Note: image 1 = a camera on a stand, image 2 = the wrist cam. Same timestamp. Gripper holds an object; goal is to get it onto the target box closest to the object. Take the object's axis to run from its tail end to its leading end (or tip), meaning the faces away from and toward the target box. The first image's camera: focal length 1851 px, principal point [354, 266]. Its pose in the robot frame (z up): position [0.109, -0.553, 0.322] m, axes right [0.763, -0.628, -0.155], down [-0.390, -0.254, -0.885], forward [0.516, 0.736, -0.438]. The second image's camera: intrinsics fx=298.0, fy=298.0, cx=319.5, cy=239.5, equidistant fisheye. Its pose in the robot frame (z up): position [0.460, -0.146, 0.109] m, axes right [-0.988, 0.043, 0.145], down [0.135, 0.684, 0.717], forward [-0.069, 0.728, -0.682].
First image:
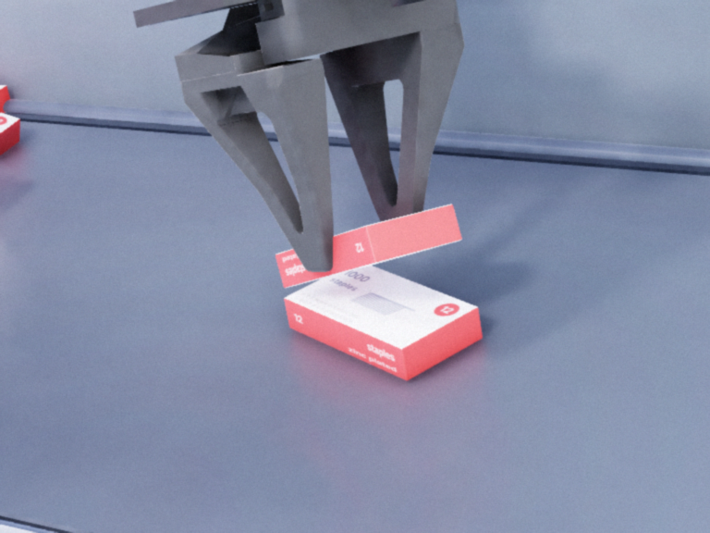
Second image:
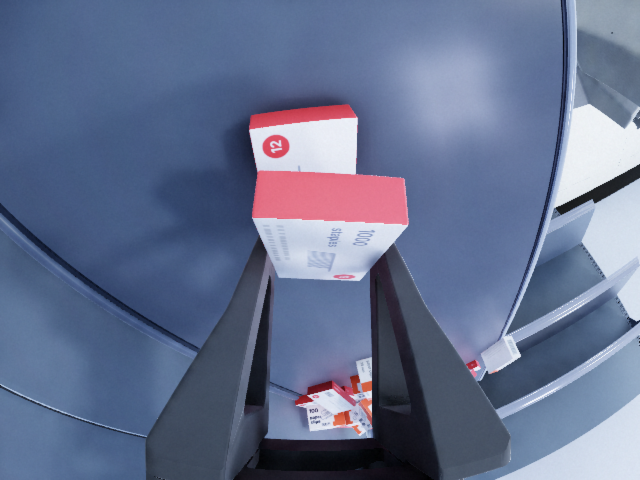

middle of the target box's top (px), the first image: [378, 301]
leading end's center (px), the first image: [370, 264]
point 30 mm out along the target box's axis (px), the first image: [365, 226]
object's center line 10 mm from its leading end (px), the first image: [363, 237]
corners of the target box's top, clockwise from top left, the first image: [281, 296], [357, 258], [480, 306], [401, 350]
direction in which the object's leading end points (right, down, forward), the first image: [0.26, 0.97, -0.01]
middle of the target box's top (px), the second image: [310, 201]
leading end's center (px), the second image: [324, 223]
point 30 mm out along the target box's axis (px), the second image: [321, 259]
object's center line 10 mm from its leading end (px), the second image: [323, 251]
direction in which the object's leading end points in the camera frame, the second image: [0.03, -0.95, 0.32]
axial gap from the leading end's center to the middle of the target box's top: 17.2 mm
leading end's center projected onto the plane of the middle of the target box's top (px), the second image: [317, 193]
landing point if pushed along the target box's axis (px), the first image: [377, 307]
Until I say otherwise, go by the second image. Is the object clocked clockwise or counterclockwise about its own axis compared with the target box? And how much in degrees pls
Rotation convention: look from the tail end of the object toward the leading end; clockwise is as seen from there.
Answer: 4° clockwise
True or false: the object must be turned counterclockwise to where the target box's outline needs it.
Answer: True
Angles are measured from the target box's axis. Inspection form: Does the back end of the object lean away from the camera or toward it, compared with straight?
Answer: The back end leans 24° away from the camera.
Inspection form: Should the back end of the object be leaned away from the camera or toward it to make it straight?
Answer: The back end should be leaned 24° toward the camera.
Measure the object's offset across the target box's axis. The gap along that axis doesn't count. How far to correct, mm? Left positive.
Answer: 3.4 mm
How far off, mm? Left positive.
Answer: -3.4 mm
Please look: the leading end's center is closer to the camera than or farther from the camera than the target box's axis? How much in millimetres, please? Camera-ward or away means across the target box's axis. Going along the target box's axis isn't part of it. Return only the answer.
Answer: 2.9 mm closer
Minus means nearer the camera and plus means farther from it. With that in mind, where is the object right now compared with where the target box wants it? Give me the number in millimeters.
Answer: -2.9 mm
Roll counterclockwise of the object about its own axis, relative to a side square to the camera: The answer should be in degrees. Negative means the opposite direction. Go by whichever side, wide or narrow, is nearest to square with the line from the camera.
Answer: -3
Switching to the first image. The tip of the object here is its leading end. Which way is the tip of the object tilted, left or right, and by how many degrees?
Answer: Right, 5 degrees
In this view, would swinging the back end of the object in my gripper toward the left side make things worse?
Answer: Yes
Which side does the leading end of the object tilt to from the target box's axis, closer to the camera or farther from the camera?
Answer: closer
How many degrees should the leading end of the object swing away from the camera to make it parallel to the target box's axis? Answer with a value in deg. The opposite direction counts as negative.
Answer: 26
